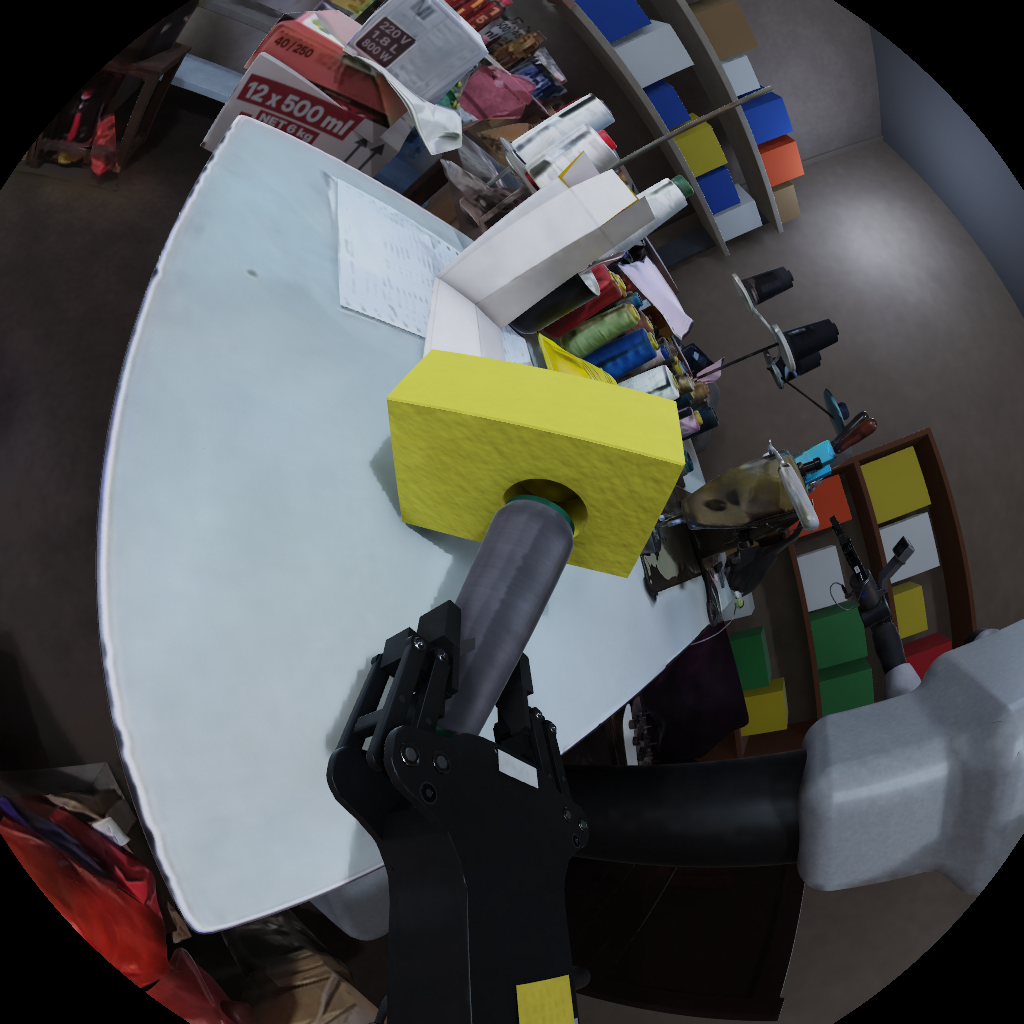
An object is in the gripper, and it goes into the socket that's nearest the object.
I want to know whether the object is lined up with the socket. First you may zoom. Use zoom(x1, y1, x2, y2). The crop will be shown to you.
zoom(290, 450, 710, 870)
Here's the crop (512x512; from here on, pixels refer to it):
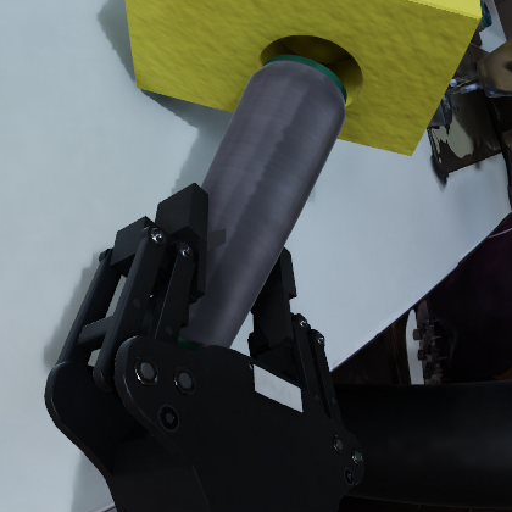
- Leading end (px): (303, 86)
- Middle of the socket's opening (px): (309, 76)
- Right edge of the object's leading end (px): (346, 103)
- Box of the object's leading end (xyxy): [261, 54, 346, 115]
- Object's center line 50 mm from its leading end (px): (250, 199)
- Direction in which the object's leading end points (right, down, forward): [0.38, -0.73, 0.56]
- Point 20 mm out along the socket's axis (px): (299, 114)
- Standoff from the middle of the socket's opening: 6.1 mm
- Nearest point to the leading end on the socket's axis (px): (306, 87)
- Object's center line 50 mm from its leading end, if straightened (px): (273, 197)
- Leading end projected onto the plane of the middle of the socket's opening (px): (306, 75)
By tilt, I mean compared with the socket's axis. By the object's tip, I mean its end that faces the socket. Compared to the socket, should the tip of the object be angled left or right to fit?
Left.
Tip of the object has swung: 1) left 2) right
2
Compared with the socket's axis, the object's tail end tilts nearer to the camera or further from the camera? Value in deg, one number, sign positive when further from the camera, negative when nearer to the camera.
7
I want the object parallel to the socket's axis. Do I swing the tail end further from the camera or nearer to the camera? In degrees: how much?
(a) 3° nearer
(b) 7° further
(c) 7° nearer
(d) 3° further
c
